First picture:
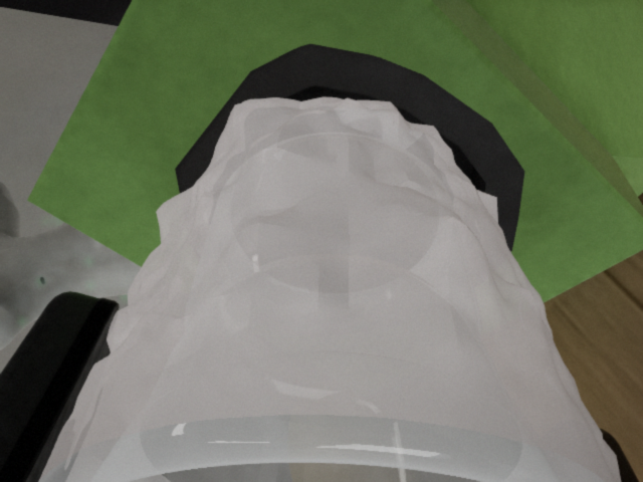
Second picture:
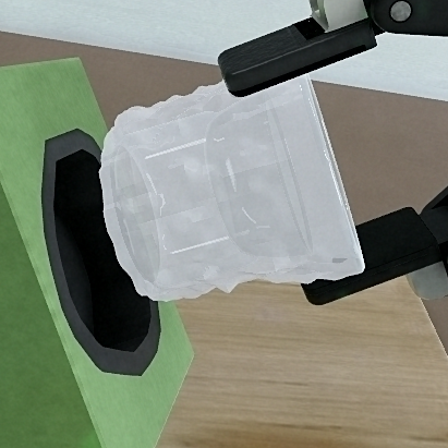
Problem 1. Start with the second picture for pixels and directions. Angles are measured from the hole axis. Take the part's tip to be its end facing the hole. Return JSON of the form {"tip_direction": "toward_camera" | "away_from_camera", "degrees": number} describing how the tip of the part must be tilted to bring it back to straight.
{"tip_direction": "away_from_camera", "degrees": 2}

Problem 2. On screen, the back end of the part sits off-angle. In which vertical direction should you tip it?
Up

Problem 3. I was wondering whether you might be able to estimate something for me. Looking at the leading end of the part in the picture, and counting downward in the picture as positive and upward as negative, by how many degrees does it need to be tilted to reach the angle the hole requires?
+5°

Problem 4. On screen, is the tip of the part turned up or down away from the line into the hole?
up

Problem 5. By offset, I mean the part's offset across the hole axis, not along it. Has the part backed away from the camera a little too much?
Yes

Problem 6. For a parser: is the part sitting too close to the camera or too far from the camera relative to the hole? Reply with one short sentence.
It is too far from the camera.

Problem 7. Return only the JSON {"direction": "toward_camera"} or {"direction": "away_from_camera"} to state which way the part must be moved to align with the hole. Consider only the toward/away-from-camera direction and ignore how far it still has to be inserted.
{"direction": "toward_camera"}

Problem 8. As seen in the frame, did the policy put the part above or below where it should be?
Above

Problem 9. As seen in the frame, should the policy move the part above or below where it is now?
Below
